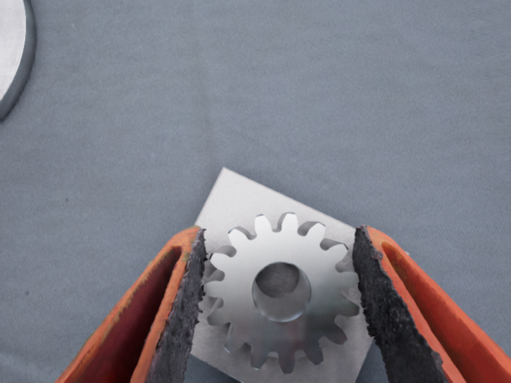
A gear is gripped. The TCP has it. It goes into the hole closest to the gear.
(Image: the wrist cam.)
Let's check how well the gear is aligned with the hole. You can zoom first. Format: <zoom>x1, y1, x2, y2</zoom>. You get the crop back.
<zoom>120, 83, 420, 383</zoom>
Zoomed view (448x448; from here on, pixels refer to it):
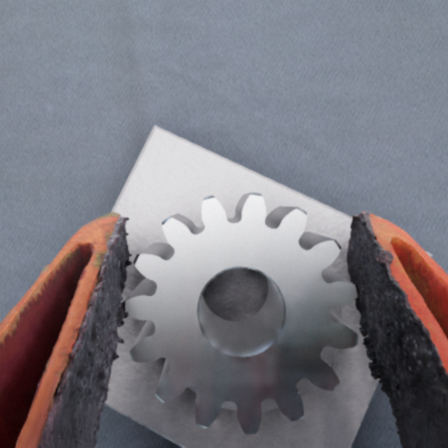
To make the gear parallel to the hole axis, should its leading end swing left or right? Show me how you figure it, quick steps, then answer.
Leading end at [234, 287]
20 mm back along its center line: [239, 305]
If it were straight, that would be at [233, 297]
The difference has a component of 5.9 px right
At about 5.3 px/mm, that's 5.9 / 5.3 = 1.1 mm
Its rear end leans asin(1.1 / 20) = 3° that way, so its leading end points left
Answer: Right
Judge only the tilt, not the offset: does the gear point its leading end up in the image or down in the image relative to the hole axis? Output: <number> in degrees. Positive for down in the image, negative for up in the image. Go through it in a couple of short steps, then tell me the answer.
Leading end at [234, 287]
20 mm back along its center line: [239, 305]
If it were straight, that would be at [233, 297]
The difference has a component of 7.4 px down in the image
At about 5.45 px/mm, that's 7.4 / 5.45 = 1.4 mm
Its rear end leans asin(1.4 / 20) = 4° that way, so its leading end points up in the image
Answer: -4
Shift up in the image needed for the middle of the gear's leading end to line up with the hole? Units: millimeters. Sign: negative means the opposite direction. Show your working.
Leading end at [234, 287], hole at [248, 314]
Gap along the axis ≈ 5.4 mm
Pushed straight in, it lands at [235, 284]
Its miss has a component of 29.5 px up in the image
Scale that way ≈ 4.32 px/mm
Offset = 29.5 / 4.32 = 6.8 mm
Answer: -6.8
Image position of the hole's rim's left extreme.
[156, 313]
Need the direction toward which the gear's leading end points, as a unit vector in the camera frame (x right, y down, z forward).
[0.02, 0.08, 1.00]
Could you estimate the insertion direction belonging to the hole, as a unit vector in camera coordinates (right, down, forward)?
[0.07, 0.15, 0.99]
